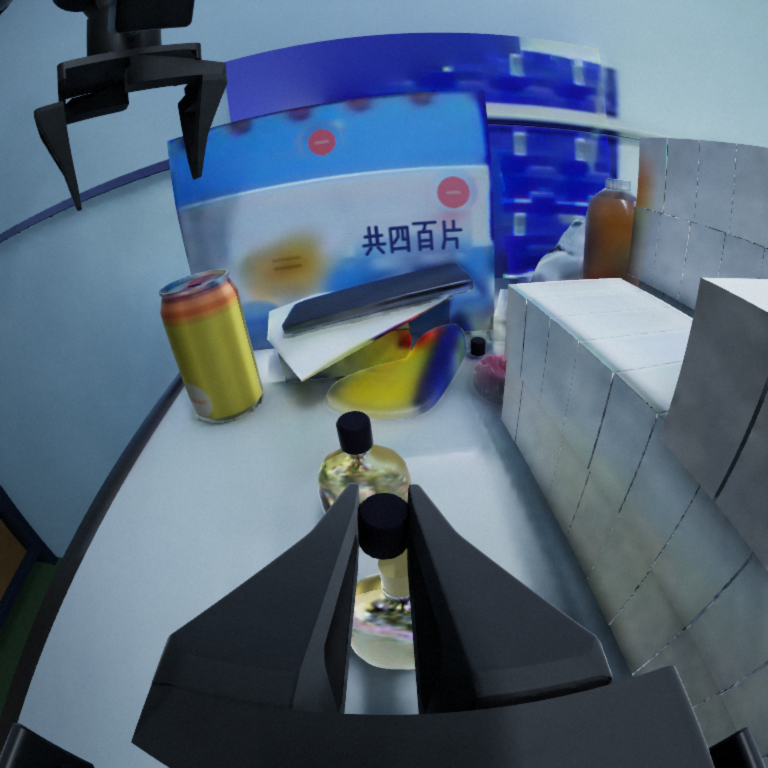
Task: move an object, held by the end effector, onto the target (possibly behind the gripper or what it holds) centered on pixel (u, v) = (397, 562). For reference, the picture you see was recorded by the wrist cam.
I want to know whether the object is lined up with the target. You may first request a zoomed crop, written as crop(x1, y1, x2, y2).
crop(320, 500, 440, 620)
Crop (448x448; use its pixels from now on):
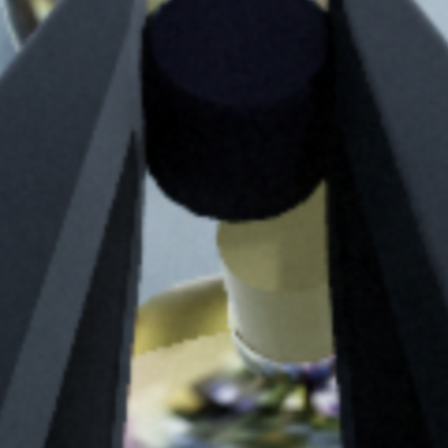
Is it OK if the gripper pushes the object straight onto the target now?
Not yet. Tilt the object's rear end 6° to the left, pivoting on its leading end. Shift the object 0.003 m to the right and 0.006 m nearer to the camera. Then slide it straight on.
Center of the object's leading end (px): (238, 149)
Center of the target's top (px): (288, 232)
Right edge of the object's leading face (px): (332, 141)
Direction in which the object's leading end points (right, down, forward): [-0.01, 0.86, 0.51]
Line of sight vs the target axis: 34°
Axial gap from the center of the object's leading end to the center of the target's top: 0.004 m
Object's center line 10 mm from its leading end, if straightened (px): (224, 72)
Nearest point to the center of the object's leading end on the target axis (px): (285, 205)
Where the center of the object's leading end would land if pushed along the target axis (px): (242, 177)
